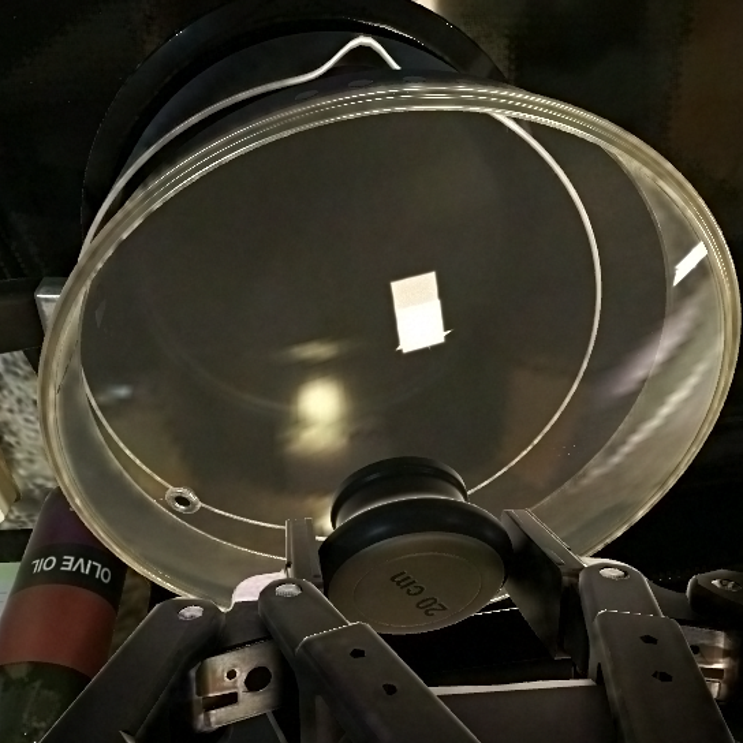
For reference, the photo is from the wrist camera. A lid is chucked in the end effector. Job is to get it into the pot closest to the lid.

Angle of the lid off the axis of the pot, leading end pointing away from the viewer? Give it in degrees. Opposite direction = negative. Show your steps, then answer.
If it were straight, the lid would be seen about 38° from end-on
It's seen about 40° from end-on
Its back end leans 40 - 38 = 2° away from the viewer, so its leading end points toward the viewer
So: -2

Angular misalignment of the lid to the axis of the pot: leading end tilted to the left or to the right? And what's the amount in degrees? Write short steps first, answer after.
Leading end at x=372, y=392
50 mm back along its center line: x=396, y=500
If it were straight, that would be at x=395, y=497
The difference has a component of 0.7 px to the right
At about 3.52 px/mm, that's 0.7 / 3.52 = 0.2 mm
Its back end leans asin(0.2 / 50) = 0° that way
So: 0°

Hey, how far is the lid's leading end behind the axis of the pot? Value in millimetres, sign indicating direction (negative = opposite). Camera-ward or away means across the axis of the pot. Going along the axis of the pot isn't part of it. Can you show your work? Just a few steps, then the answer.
Leading end at x=372, y=392, pot at x=337, y=363
Gap along the axis ≈ 34.5 mm
Pushed straight in, it lands at x=361, y=339
Its miss has a component of 19.3 px toward the viewer
Scale that way ≈ 2.12 px/mm
Offset = 19.3 / 2.12 = 9.1 mm
So: -9.1

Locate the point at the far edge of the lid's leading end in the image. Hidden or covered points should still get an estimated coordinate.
x=399, y=557

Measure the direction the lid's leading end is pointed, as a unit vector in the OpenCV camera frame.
[-0.06, -0.68, 0.73]

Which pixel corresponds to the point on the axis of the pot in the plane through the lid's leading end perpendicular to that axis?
x=346, y=417

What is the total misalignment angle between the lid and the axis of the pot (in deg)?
2°
